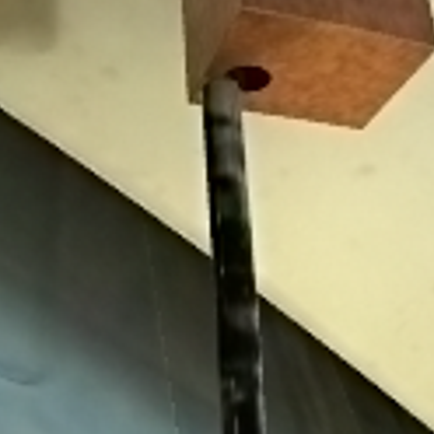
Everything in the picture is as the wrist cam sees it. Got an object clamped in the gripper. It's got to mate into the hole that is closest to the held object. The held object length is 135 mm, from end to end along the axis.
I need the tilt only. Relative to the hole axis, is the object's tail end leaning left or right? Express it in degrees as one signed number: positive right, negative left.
1
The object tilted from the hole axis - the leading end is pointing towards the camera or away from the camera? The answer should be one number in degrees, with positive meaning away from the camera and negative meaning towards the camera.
0
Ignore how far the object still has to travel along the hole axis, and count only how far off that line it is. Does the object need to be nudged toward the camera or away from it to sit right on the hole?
Away from it
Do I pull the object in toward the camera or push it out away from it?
Push it out away from the camera, 4.2 mm.
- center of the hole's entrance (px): x=246, y=79
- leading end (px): x=219, y=84
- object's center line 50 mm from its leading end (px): x=236, y=299
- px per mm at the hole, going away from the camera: 2.4
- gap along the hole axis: 3.9 mm
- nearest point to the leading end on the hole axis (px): x=248, y=93
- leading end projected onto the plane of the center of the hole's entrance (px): x=218, y=70
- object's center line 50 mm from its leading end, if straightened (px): x=233, y=299
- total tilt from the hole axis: 1°
